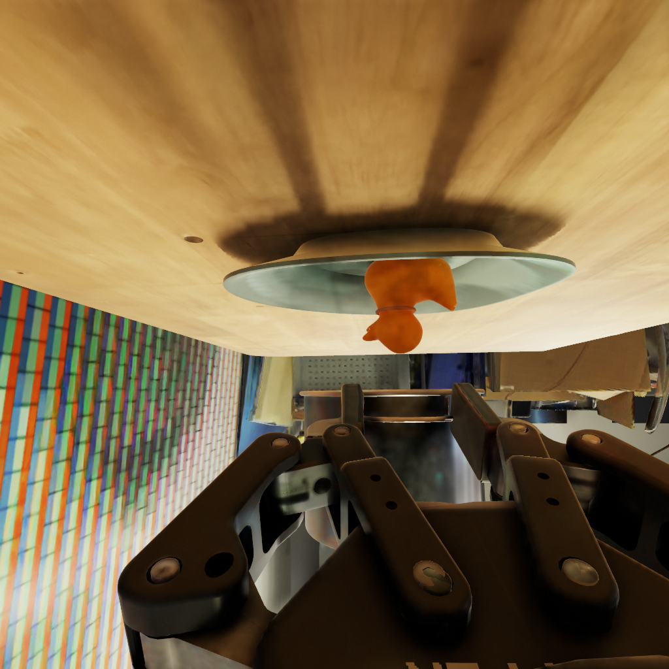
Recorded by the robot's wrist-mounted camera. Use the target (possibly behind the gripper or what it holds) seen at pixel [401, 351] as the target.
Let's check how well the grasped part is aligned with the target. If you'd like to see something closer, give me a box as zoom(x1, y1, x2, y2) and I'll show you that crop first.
zoom(260, 240, 530, 510)
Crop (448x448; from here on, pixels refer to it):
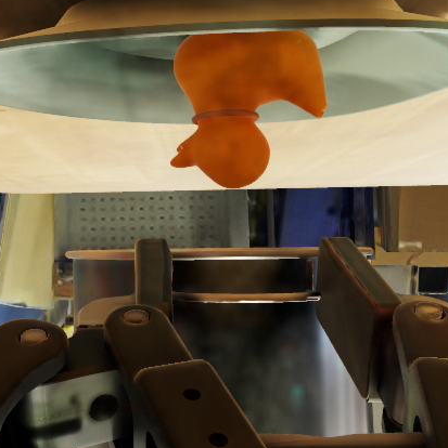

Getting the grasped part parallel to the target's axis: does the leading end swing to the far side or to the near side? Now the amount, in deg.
0 deg

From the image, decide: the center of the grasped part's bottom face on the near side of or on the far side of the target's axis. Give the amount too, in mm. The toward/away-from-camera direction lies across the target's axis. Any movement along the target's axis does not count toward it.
Hard to tell from this view: probably between 12.0 mm to the near side and 3.0 mm to the far side. I'd look again from closer, or from another side.

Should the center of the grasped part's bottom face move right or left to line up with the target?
Right

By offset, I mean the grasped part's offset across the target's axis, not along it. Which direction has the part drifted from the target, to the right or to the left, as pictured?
It has drifted to the left.

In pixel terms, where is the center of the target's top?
(234, 184)

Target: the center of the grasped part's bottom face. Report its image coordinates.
(214, 248)

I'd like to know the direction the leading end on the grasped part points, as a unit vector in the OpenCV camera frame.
[-0.01, -0.99, 0.13]

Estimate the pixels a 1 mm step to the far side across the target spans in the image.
0.3

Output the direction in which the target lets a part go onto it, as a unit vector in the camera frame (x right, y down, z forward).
[-0.01, -0.99, 0.14]

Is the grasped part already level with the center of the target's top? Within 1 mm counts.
No

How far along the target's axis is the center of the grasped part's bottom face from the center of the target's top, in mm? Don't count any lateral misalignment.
20.5 mm

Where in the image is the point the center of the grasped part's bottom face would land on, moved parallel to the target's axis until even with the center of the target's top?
(212, 185)
